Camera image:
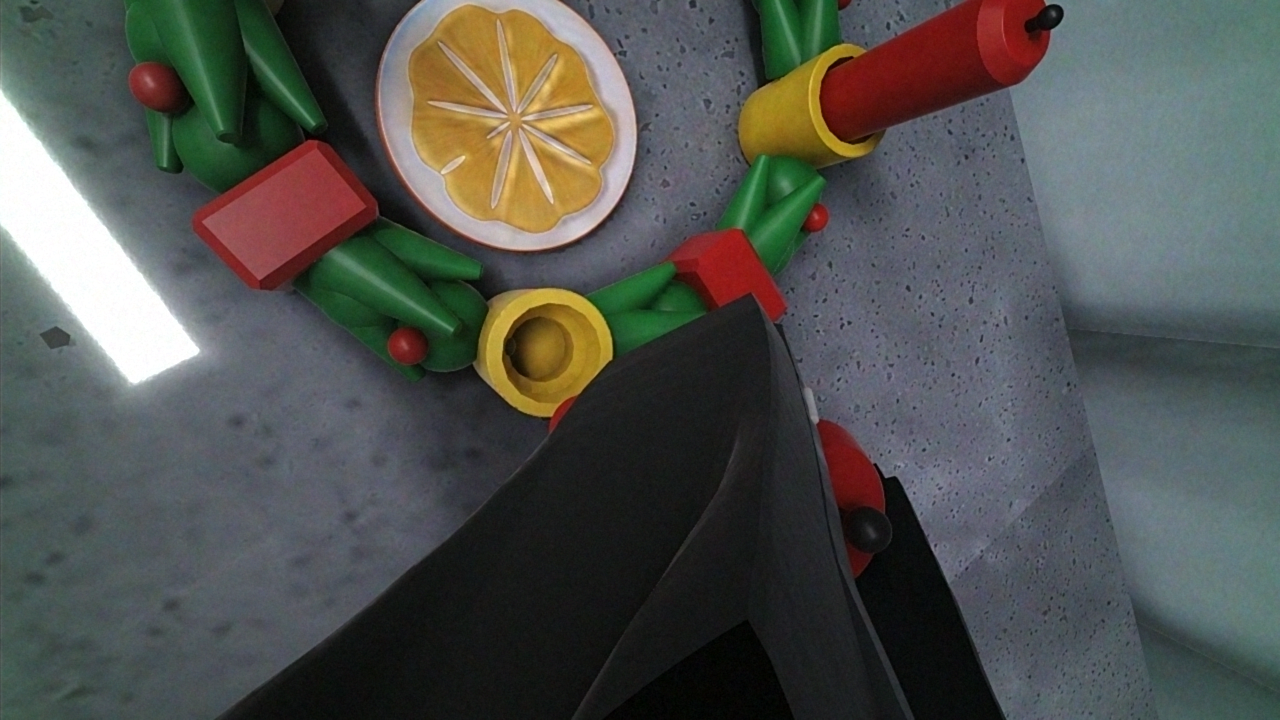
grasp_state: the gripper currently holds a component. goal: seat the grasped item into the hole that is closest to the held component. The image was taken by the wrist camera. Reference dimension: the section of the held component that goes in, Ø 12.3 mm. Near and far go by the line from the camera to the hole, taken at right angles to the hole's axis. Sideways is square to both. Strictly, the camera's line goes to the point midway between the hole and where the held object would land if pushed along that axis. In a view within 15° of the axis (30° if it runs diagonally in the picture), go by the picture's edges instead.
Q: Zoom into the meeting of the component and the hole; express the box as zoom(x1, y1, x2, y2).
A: zoom(460, 220, 800, 560)
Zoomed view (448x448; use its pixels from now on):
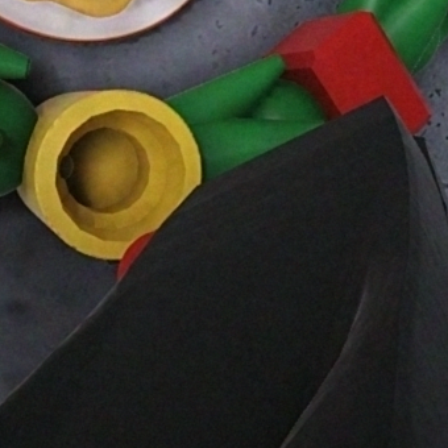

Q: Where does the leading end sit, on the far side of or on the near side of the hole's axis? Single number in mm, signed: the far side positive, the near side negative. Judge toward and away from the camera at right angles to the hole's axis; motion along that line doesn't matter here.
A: 9

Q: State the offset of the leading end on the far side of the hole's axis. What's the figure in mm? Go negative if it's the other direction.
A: 9

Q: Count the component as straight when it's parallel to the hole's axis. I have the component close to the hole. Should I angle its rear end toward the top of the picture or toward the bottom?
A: Bottom

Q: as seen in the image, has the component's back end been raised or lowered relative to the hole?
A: it's been raised.

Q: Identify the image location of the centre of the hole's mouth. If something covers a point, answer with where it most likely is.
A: (122, 176)

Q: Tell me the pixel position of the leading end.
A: (156, 273)

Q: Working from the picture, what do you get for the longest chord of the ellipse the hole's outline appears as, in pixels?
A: 133 px

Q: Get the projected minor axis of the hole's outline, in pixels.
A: 127 px

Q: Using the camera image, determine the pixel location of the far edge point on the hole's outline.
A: (176, 207)

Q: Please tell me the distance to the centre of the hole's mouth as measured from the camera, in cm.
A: 10.5 cm

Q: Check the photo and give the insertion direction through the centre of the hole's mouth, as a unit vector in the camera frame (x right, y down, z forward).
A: [-0.40, -0.11, 0.91]

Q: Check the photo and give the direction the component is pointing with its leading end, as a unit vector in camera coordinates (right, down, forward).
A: [-0.45, -0.02, 0.89]

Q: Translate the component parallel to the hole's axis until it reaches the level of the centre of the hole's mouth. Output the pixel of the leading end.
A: (145, 265)
